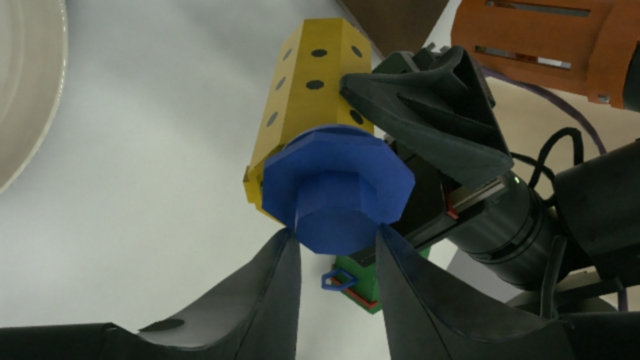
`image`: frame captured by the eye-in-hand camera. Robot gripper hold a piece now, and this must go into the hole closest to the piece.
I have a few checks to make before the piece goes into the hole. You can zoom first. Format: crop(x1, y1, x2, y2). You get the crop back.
crop(200, 50, 500, 350)
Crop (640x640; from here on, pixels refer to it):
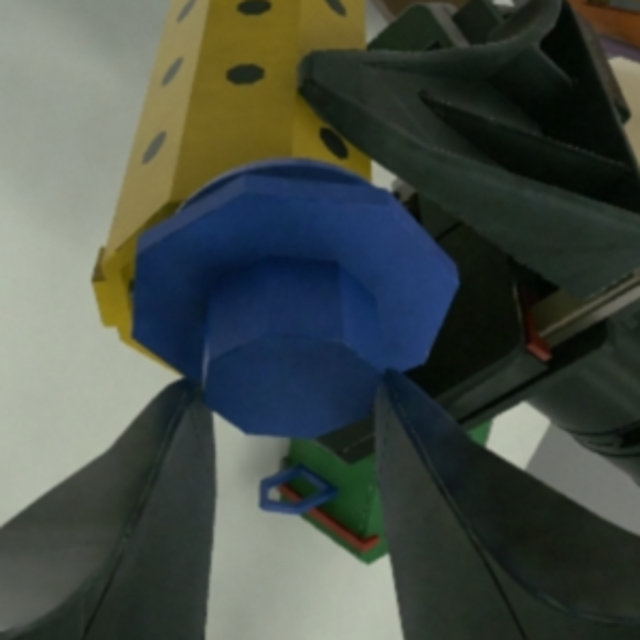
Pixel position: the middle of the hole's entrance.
(240, 304)
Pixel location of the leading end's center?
(287, 239)
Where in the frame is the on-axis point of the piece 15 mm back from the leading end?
(289, 312)
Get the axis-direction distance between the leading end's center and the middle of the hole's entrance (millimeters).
3.1
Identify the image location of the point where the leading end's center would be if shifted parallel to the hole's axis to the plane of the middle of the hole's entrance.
(288, 227)
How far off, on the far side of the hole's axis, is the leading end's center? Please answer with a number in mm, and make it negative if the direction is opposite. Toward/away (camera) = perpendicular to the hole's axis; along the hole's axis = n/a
-18.3
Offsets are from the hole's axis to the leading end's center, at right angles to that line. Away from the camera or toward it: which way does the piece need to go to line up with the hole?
away
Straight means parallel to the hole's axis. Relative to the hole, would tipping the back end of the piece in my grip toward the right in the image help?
No
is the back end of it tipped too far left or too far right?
right
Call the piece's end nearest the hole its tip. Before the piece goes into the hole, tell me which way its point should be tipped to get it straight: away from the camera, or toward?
Away
